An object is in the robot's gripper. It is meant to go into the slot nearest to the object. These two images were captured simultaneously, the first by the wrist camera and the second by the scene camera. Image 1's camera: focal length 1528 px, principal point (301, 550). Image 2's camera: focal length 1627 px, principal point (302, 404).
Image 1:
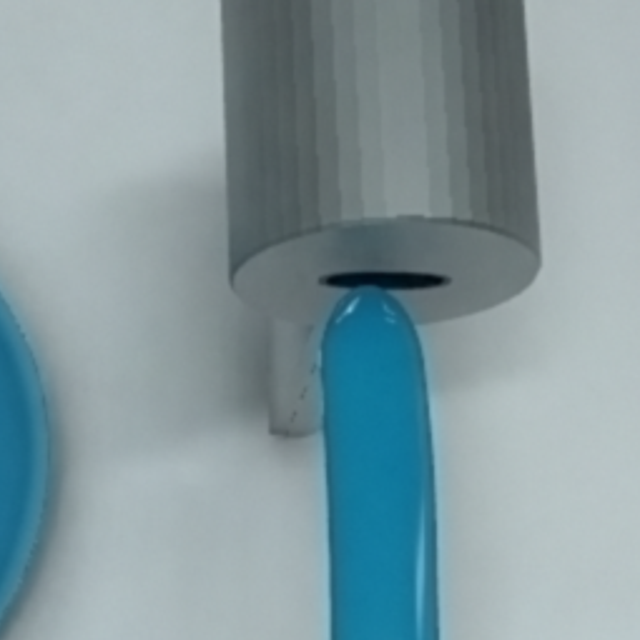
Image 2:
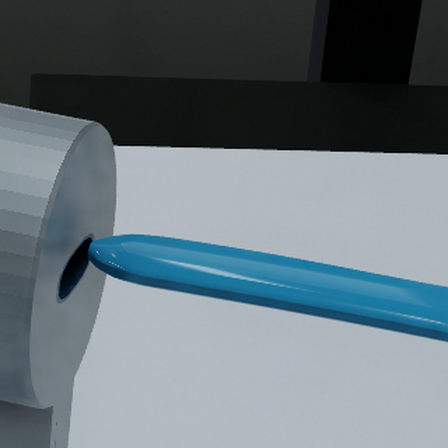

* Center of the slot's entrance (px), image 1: (385, 280)
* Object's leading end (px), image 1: (368, 288)
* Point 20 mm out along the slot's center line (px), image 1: (393, 447)
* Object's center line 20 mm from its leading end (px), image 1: (376, 459)
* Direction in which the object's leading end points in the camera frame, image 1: [-0.04, -0.98, 0.20]
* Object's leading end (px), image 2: (91, 249)
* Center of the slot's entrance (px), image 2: (76, 267)
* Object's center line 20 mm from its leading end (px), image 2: (251, 278)
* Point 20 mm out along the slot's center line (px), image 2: (231, 299)
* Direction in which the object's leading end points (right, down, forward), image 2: [-0.98, -0.18, 0.11]
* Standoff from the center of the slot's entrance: 2.5 mm
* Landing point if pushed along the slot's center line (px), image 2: (71, 245)
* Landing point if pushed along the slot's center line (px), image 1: (367, 267)
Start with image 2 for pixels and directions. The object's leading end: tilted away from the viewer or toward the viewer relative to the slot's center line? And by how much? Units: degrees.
1.1° away
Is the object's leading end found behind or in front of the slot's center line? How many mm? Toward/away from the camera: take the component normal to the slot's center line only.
4.5 mm in front
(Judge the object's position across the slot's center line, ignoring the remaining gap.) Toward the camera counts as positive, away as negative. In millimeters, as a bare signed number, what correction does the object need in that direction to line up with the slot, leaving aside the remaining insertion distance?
-4.5
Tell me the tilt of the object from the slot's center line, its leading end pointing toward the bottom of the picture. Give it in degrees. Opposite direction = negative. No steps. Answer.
1.3
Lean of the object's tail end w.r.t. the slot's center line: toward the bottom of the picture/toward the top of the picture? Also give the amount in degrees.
1.3° up
